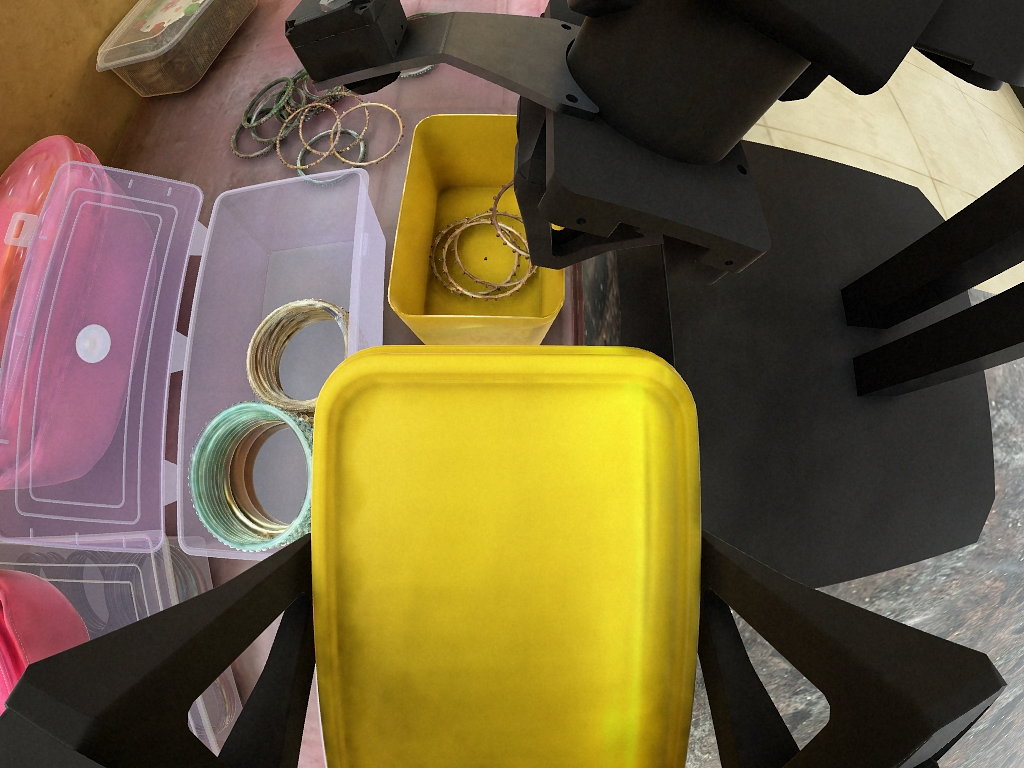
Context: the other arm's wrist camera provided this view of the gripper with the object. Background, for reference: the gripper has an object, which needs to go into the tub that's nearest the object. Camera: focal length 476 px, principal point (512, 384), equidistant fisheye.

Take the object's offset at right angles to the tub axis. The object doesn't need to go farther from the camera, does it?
Yes, it does.
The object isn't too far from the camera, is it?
No, it isn't.
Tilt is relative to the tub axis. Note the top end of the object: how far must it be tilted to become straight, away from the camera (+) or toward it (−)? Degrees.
-5°
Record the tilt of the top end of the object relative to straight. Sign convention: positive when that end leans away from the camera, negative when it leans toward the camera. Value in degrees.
5°
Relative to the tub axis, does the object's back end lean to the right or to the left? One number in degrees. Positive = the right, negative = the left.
2
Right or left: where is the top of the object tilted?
right
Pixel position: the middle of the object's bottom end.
(548, 216)
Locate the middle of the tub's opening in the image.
(481, 203)
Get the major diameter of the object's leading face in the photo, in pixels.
117 px
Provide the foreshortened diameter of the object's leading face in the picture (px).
91 px
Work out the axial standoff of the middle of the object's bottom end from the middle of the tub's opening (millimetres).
4.0 mm
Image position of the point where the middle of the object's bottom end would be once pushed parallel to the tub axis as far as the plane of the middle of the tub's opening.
(547, 220)
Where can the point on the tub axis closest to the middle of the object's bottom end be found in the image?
(481, 198)
